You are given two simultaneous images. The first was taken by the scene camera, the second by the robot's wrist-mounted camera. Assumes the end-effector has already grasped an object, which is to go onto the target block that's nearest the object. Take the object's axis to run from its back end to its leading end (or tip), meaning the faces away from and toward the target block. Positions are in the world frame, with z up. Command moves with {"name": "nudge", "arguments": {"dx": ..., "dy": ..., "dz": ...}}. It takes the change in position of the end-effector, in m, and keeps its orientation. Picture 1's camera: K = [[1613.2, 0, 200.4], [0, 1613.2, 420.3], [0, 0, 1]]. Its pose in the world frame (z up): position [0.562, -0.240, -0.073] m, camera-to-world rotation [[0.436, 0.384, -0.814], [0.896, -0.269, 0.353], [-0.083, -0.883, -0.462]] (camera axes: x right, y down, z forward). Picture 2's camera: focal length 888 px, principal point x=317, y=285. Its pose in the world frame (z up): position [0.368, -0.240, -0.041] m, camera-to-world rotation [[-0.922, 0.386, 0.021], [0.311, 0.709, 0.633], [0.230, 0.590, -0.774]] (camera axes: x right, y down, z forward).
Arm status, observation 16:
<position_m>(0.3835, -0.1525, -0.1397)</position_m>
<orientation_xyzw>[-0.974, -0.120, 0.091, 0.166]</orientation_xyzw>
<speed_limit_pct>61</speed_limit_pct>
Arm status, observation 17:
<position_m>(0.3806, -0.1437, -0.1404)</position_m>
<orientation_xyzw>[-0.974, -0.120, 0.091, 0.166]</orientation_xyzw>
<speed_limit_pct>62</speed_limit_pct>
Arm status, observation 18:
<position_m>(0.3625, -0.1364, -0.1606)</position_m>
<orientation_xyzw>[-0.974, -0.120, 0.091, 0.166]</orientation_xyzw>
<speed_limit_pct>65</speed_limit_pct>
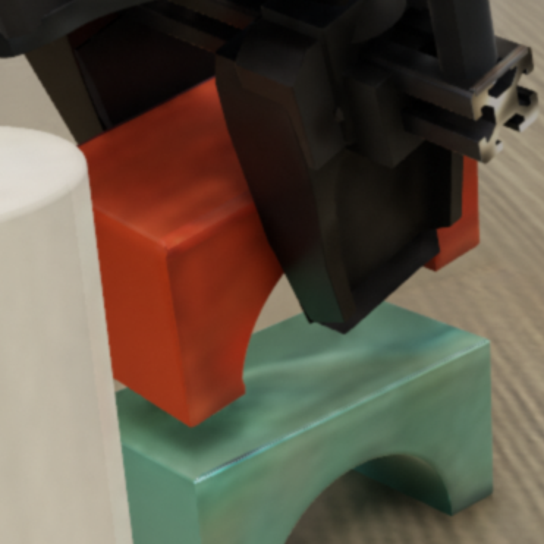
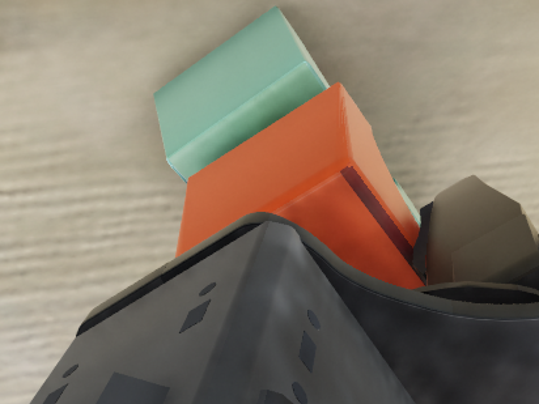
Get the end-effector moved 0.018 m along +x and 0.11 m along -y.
{"name": "nudge", "arguments": {"dx": 0.0180, "dy": -0.1100, "dz": 0.0000}}
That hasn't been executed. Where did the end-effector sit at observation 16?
(0.3835, -0.1525, -0.1397)
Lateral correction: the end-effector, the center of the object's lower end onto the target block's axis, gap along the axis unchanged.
{"name": "nudge", "arguments": {"dx": 0.0034, "dy": -0.0004, "dz": 0.0000}}
